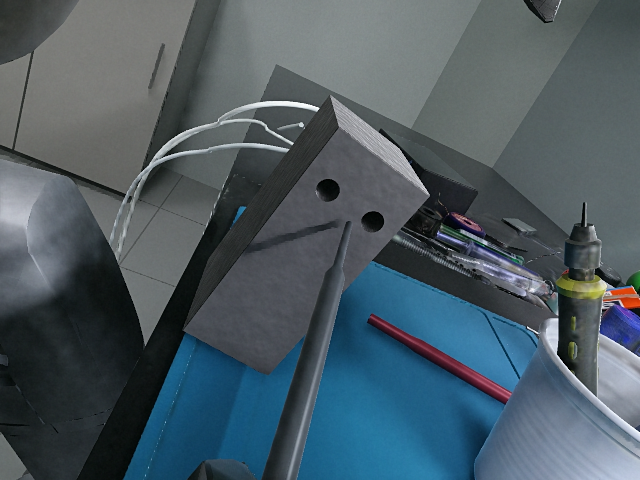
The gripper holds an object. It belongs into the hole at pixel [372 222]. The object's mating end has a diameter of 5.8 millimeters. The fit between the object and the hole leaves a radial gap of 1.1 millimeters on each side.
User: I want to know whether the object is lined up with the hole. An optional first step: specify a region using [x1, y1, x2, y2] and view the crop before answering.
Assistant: [280, 170, 410, 300]
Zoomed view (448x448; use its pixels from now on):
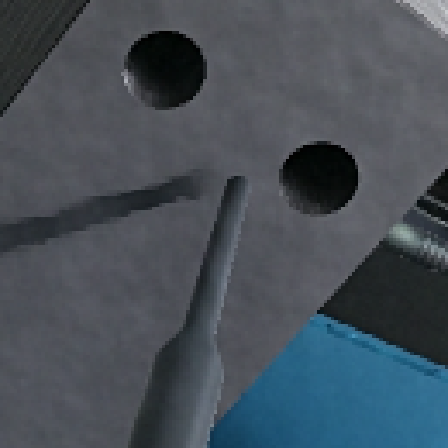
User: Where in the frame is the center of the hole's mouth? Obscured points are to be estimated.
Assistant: (318, 179)
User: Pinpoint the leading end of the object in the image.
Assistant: (238, 186)
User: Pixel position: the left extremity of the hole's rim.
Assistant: (279, 189)
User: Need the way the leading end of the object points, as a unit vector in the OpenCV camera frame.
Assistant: [0.17, -0.47, 0.86]
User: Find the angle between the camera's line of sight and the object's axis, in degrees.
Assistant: 27
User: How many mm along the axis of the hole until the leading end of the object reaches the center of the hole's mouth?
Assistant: 4.0 mm
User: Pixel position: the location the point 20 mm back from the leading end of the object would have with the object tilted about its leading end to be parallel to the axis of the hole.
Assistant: (258, 282)
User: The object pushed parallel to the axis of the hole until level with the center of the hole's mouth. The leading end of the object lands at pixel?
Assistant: (234, 170)
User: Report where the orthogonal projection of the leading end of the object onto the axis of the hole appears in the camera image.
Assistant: (324, 196)
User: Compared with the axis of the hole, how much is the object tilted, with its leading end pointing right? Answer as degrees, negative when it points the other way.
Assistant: 12
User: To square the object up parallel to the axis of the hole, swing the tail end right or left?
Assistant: right
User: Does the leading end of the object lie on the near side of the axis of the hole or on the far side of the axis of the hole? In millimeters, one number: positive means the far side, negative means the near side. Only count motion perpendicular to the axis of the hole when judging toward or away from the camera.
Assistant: -3.3
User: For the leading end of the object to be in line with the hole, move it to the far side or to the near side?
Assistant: far side
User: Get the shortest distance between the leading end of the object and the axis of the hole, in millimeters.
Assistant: 8.5
